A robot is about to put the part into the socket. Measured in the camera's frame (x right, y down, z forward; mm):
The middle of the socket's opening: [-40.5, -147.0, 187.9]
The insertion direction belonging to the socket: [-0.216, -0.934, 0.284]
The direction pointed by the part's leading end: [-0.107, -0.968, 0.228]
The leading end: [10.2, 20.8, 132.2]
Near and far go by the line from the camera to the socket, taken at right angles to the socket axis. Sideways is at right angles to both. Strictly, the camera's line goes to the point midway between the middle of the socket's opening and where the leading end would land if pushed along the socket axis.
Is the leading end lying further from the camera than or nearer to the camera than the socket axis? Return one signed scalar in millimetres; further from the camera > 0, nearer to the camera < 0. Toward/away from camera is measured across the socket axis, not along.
-3.8
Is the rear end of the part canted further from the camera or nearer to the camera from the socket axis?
further
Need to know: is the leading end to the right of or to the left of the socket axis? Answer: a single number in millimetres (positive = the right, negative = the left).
11.7
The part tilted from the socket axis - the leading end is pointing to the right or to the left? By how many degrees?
7 degrees right
